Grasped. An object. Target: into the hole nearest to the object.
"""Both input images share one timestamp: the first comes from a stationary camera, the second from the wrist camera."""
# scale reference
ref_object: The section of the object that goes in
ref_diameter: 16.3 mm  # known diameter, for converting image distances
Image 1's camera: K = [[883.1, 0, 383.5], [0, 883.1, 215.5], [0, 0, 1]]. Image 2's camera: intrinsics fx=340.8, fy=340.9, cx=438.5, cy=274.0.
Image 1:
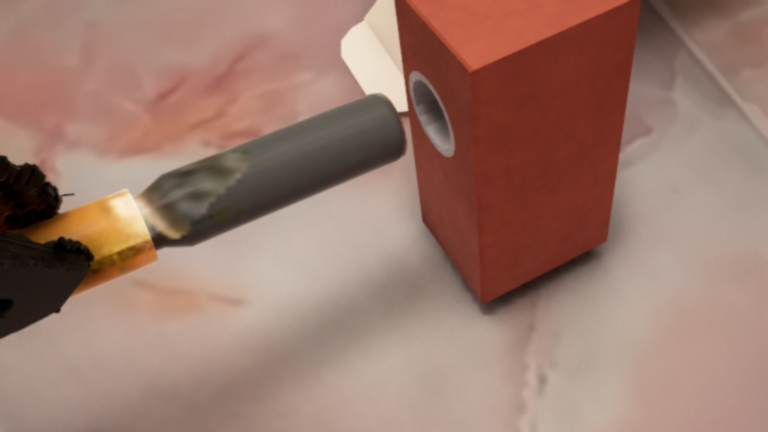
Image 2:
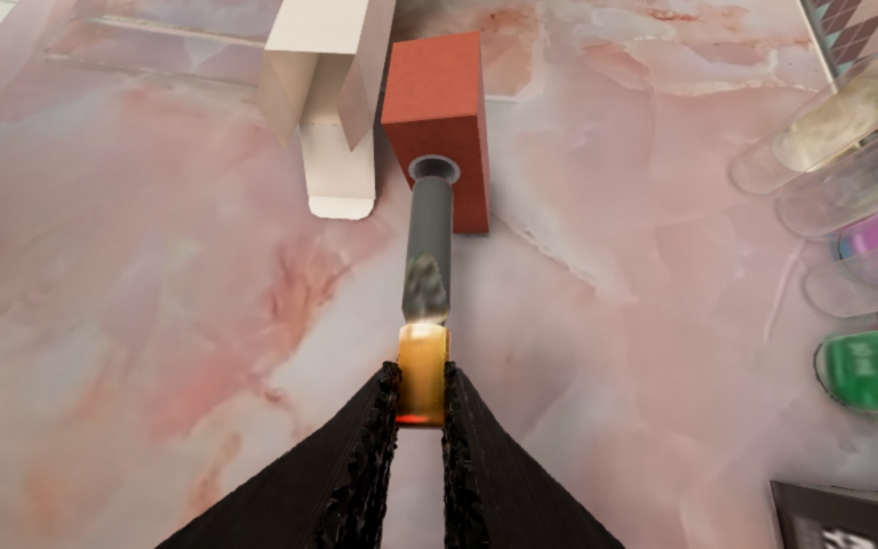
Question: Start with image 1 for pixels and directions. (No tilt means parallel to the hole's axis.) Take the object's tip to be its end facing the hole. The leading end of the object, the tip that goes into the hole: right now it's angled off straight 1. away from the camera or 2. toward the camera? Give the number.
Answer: 1
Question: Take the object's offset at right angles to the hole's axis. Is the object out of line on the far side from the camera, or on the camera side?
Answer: On the camera side, 3.2 mm.
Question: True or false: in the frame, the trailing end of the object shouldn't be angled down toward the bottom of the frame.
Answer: False
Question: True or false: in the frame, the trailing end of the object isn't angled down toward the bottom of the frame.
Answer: True
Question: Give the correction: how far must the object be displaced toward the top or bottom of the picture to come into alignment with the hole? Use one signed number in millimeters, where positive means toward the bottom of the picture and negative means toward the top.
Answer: +1.7 mm
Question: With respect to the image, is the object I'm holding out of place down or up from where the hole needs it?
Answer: up
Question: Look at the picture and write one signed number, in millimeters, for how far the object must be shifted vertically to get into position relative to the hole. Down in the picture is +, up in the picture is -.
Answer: +1.7 mm
